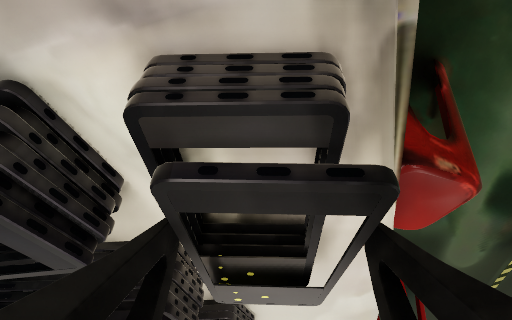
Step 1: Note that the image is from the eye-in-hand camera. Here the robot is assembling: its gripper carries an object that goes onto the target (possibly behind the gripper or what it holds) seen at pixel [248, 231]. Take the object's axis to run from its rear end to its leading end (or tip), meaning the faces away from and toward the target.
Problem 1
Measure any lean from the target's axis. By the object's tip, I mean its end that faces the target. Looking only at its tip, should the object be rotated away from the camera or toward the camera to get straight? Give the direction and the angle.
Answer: Away from the camera, 5°
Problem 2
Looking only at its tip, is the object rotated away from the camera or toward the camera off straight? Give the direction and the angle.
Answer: Toward the camera, 5°
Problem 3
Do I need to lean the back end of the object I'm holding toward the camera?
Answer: Yes.
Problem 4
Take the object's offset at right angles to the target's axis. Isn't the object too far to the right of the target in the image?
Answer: Yes
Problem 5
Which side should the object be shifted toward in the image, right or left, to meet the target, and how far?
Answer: Left, 11.3 mm
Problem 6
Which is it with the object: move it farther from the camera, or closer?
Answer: Move it closer to the camera, 8.7 mm.
